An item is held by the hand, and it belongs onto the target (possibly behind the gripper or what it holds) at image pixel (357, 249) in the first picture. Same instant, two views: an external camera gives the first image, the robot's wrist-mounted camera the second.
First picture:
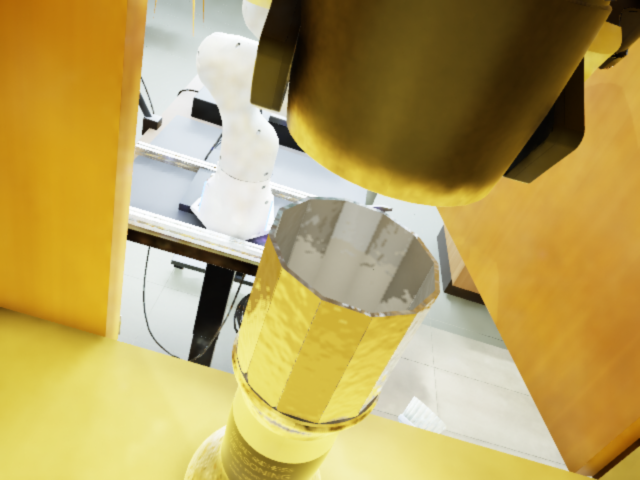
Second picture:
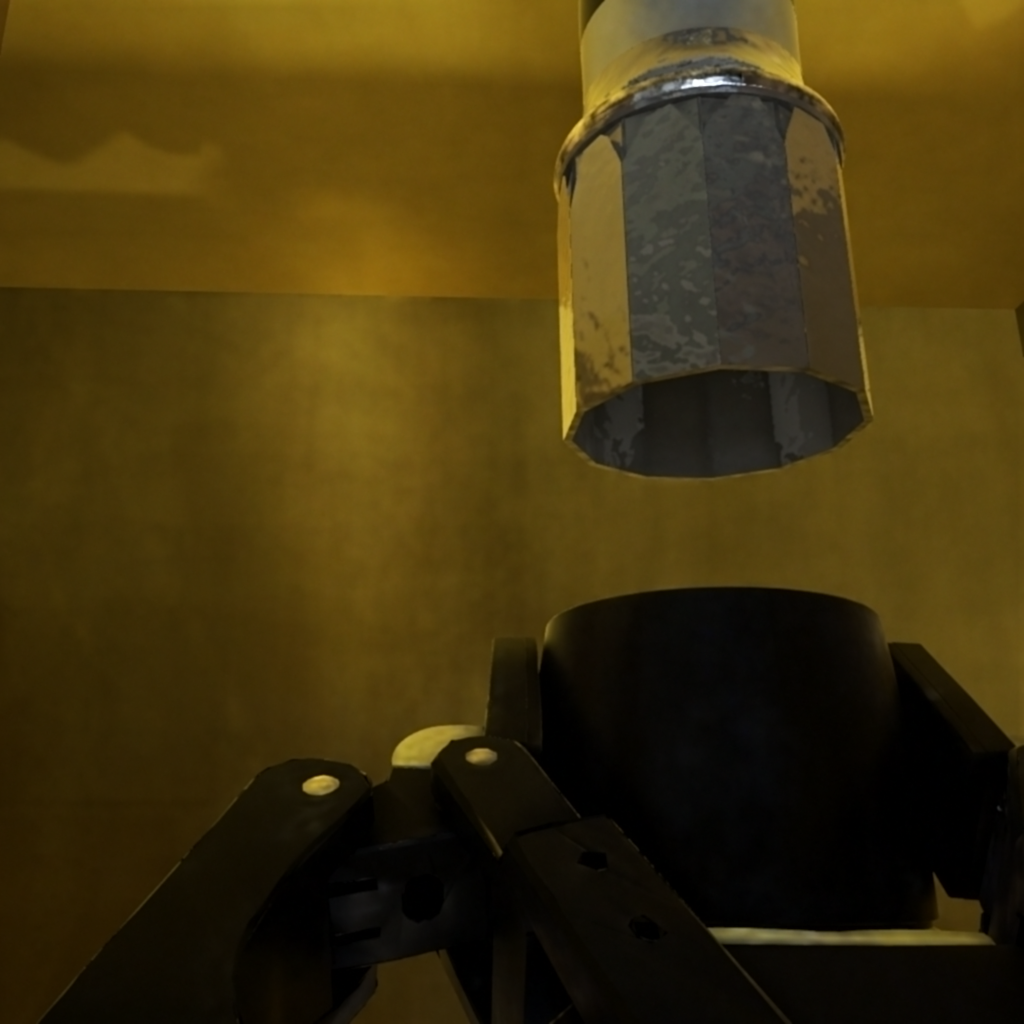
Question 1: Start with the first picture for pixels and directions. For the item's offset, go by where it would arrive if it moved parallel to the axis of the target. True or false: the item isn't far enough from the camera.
True
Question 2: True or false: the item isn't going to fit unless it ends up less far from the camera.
False
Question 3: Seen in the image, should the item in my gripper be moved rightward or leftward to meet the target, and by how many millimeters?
Rightward, 2.9 mm
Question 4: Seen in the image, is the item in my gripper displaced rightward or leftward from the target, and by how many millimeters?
Leftward, 2.9 mm
